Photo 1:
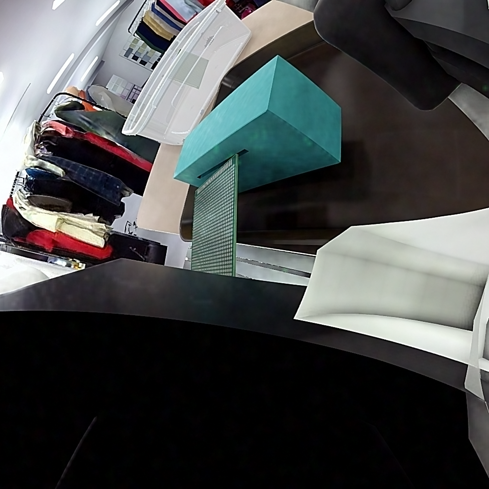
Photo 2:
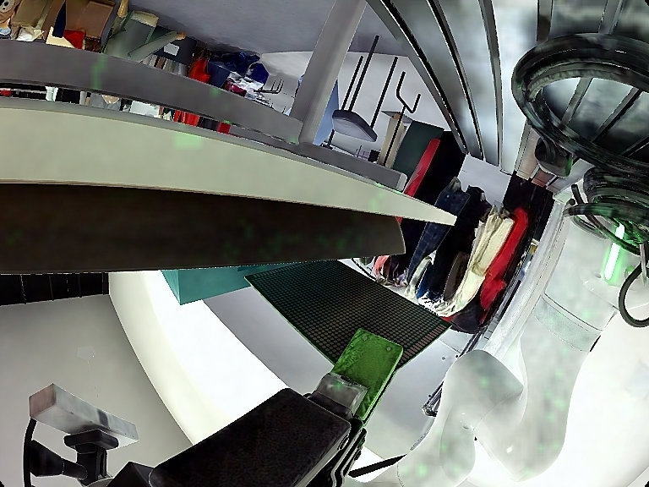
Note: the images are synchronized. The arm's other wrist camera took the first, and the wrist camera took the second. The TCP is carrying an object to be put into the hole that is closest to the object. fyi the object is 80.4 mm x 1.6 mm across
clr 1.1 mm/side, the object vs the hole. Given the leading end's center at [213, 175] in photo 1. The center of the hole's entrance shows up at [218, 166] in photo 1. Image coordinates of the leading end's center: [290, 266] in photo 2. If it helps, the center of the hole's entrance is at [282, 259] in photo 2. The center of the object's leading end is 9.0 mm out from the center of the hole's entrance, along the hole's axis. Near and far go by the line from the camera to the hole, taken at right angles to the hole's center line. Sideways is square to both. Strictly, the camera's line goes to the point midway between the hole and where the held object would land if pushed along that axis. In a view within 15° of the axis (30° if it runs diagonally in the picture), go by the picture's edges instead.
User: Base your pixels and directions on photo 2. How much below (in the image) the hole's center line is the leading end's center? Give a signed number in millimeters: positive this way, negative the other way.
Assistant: +0.4
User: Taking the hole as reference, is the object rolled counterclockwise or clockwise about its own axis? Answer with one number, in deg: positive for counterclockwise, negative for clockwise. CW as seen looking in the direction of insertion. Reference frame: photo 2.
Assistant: +4
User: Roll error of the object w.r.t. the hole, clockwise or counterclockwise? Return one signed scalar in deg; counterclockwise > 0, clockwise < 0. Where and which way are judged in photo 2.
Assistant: +4
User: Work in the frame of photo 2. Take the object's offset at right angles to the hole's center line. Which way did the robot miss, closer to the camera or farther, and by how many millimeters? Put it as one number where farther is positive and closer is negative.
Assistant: +2.5 mm
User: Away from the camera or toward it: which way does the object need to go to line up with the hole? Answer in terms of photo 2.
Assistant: toward
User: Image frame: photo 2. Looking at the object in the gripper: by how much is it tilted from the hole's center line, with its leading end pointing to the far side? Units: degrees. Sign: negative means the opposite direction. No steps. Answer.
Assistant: +10
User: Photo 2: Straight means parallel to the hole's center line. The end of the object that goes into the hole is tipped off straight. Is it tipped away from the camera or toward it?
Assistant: away
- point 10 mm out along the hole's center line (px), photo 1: [215, 176]
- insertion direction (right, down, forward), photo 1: [0.18, -0.97, 0.13]
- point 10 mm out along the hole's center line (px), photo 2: [290, 265]
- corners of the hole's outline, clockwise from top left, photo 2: [237, 267], [318, 248], [318, 252], [237, 271]
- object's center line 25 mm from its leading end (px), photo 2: [309, 279]
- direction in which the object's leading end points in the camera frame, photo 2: [-0.63, -0.33, 0.70]
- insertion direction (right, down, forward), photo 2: [-0.70, -0.42, 0.57]
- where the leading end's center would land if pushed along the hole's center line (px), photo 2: [283, 260]
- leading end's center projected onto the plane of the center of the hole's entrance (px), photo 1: [215, 165]
